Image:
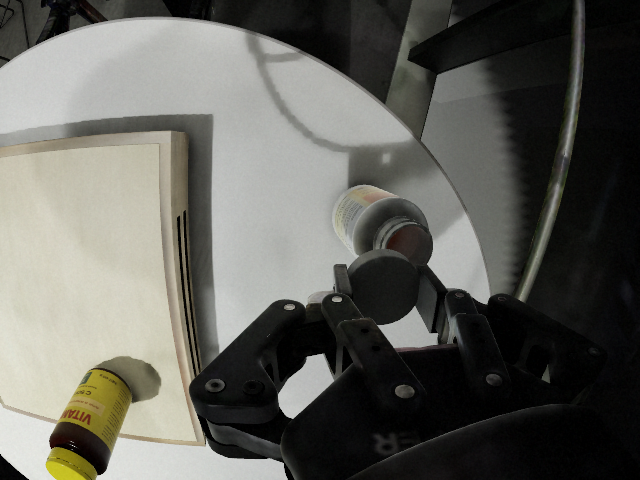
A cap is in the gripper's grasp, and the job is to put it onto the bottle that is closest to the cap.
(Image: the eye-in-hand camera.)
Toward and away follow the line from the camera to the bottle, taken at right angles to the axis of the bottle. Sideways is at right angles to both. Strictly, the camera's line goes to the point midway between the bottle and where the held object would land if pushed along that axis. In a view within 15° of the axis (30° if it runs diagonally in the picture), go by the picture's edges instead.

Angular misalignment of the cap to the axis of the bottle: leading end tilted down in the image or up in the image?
Up
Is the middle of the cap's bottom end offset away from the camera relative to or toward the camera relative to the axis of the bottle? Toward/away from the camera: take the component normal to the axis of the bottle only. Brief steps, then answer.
Leading end at [379, 283], bottle at [409, 251]
Gap along the axis ≈ 22.3 mm
Pushed straight on, it lands at [367, 268]
Its miss has a component of 18.8 px toward the camera
Scale that way ≈ 1.4 px/mm
Offset = 18.8 / 1.4 = 13.4 mm
=> Toward
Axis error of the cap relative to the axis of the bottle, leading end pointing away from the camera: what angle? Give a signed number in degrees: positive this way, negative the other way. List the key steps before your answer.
Leading end at [379, 283]
10 mm back along its center line: [383, 291]
If it were straight, that would be at [386, 291]
The difference has a component of 1.8 px toward the camera
At about 1.59 px/mm, that's 1.8 / 1.59 = 1.1 mm
Its back end leans asin(1.1 / 10) = 6° that way, so its leading end points away from the camera
=> 6
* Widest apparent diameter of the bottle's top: 56 px
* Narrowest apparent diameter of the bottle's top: 47 px
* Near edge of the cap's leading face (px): [354, 260]
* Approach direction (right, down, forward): [-0.18, -0.29, 0.94]
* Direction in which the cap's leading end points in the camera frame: [-0.02, -0.30, 0.96]
